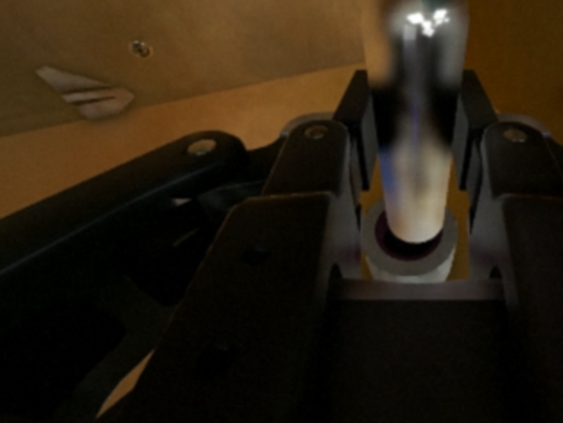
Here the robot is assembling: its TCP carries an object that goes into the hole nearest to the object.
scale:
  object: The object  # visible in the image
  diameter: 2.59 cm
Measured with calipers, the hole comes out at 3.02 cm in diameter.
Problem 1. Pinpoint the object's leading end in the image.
(415, 219)

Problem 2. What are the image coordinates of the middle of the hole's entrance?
(408, 228)

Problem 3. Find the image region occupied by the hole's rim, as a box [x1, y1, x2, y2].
[379, 204, 437, 256]

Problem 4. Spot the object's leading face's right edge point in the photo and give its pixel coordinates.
(443, 218)

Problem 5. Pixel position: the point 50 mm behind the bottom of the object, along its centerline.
(415, 133)

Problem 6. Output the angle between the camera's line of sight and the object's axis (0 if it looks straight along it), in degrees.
34°

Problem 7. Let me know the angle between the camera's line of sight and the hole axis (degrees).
29°

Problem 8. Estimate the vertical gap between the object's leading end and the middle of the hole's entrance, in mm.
15.6 mm

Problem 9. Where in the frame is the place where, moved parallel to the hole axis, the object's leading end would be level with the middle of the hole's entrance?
(415, 235)

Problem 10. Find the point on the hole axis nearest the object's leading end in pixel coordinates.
(407, 212)

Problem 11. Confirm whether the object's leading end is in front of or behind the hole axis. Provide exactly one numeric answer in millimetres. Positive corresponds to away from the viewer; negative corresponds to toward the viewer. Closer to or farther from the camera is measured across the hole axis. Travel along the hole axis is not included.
-4.2

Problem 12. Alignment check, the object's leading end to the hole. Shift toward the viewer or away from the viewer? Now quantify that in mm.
away, 4.2 mm

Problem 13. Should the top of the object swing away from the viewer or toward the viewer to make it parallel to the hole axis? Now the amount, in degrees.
toward, 4°
